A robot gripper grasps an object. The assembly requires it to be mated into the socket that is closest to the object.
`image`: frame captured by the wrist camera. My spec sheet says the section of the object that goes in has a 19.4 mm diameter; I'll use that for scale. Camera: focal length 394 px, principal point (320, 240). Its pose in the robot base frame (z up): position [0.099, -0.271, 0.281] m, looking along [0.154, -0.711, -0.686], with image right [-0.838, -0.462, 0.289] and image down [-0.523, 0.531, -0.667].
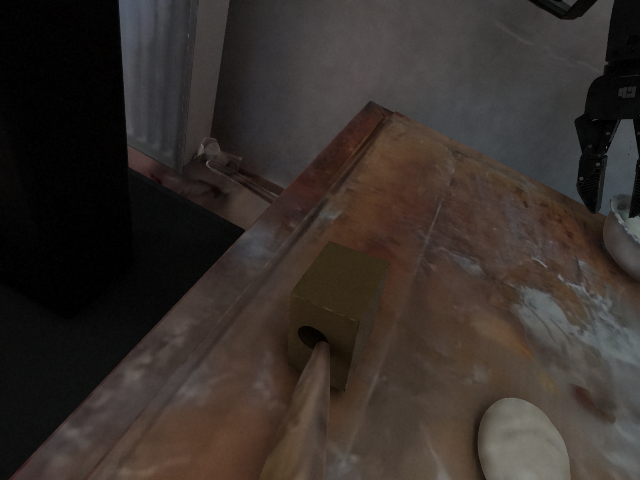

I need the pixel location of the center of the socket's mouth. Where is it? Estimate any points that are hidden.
(312, 338)
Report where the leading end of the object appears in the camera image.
(323, 344)
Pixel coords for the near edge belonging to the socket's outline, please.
(317, 329)
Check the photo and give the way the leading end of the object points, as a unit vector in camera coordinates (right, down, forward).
[0.18, -0.50, 0.85]
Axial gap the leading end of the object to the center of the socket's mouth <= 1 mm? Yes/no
yes
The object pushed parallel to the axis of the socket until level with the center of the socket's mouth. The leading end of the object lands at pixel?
(323, 343)
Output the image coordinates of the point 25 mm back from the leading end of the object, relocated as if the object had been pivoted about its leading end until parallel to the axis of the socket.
(304, 377)
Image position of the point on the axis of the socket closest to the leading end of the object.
(312, 339)
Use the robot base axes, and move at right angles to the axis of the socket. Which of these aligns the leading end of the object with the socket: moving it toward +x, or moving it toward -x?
+x
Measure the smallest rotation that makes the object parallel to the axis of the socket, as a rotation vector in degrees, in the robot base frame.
[-12, 0, -12]
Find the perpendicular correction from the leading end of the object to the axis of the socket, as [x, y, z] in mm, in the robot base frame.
[7.1, 0.3, -1.6]
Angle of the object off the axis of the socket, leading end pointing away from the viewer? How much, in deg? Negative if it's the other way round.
12
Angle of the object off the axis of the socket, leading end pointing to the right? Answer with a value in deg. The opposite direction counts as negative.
-12
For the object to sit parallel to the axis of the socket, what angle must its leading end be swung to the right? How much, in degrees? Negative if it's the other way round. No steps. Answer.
12
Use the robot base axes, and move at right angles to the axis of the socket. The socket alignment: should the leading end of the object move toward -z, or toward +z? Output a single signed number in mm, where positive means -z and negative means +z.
2
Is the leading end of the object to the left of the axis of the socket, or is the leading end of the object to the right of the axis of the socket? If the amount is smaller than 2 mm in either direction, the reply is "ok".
right
